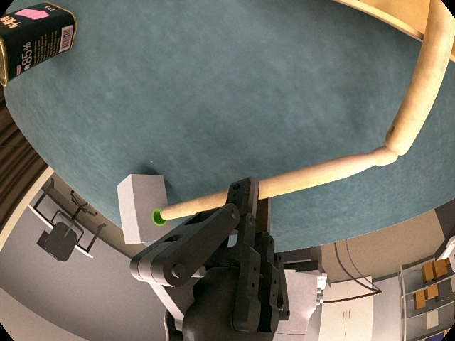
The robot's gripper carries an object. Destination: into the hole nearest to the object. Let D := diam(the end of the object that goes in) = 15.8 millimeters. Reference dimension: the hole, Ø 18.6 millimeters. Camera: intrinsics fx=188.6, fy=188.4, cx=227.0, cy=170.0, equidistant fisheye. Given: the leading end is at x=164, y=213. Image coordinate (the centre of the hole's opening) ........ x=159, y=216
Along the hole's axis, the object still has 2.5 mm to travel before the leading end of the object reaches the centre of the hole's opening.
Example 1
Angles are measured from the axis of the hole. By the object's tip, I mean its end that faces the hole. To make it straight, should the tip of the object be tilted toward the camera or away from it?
The tip should be tilted 4° away from the camera.
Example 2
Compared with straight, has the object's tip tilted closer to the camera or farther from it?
Closer to the camera.
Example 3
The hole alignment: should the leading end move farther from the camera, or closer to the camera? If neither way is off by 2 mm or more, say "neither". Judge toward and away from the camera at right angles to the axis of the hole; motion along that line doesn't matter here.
closer
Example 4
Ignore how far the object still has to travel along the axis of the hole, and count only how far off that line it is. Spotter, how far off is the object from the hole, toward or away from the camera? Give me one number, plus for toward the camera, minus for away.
-5.8 mm
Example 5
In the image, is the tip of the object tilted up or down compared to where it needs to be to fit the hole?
up
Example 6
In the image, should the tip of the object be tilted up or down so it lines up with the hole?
down
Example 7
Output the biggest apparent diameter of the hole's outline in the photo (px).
15
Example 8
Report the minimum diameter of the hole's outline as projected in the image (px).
13
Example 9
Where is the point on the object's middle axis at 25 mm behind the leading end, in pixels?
x=176, y=211
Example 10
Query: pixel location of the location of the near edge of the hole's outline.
x=153, y=218
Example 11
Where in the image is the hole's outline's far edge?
x=165, y=215
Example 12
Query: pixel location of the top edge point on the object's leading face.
x=162, y=208
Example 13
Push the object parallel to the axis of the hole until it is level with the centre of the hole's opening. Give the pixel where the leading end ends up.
x=163, y=214
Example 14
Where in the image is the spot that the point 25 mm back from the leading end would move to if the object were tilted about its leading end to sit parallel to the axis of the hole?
x=175, y=210
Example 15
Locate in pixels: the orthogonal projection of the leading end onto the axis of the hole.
x=160, y=216
